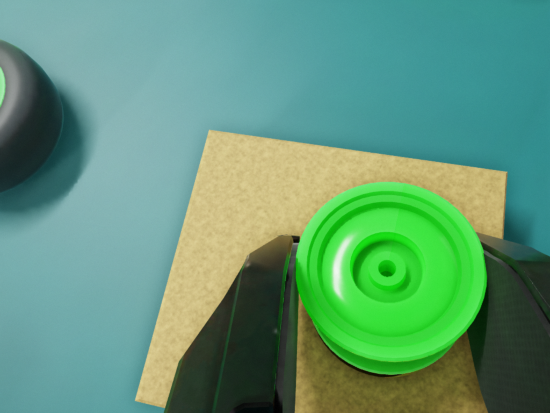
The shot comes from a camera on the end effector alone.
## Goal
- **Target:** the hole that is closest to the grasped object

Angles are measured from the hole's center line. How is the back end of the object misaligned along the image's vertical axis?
Tilted up
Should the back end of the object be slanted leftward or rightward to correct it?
It should be slanted rightward.
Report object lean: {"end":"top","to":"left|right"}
{"end":"top","to":"left"}
